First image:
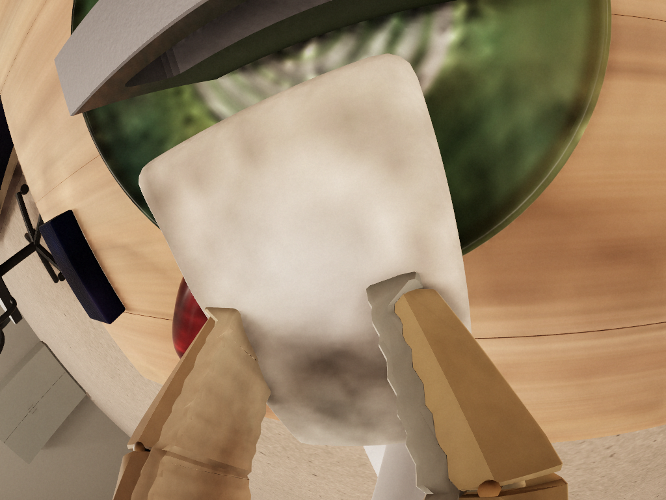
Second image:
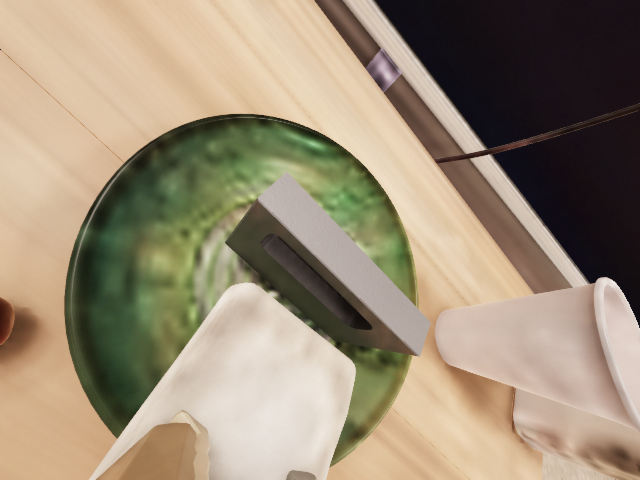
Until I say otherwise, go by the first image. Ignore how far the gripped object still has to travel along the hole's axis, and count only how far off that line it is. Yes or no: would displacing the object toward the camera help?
No
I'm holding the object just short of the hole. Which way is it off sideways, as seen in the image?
Left.
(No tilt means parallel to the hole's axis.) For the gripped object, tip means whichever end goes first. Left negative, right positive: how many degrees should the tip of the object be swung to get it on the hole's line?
2°
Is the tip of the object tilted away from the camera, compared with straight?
Yes
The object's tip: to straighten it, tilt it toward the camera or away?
Toward, by 6°.
